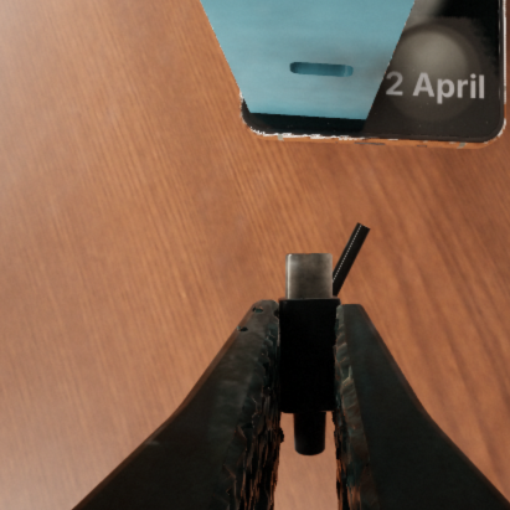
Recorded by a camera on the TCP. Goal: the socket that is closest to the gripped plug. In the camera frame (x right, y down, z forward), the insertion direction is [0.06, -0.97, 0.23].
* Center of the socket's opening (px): [321, 69]
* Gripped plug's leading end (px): [308, 253]
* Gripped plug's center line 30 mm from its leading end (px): [309, 440]
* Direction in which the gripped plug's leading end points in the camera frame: [-0.01, -0.98, 0.21]
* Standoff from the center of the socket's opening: 3.53 cm
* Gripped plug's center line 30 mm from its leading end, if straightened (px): [296, 441]
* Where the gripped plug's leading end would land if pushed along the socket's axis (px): [321, 62]
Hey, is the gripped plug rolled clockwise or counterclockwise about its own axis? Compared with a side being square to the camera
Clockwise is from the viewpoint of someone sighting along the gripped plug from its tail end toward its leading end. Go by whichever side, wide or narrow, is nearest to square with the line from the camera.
Clockwise
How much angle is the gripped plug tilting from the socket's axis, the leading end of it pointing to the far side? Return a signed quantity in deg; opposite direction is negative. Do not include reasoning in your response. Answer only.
-1.2
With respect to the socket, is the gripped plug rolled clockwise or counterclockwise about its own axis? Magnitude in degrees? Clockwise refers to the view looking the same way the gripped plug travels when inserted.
Clockwise, 8.7°
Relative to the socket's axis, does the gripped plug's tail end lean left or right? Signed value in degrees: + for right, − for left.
4.1
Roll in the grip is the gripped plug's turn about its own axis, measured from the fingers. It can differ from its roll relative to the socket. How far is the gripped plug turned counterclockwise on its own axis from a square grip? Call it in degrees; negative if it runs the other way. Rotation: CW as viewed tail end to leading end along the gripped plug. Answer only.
-9.9
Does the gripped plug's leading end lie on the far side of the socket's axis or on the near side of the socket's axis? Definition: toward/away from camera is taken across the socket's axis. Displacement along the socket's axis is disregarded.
Near side
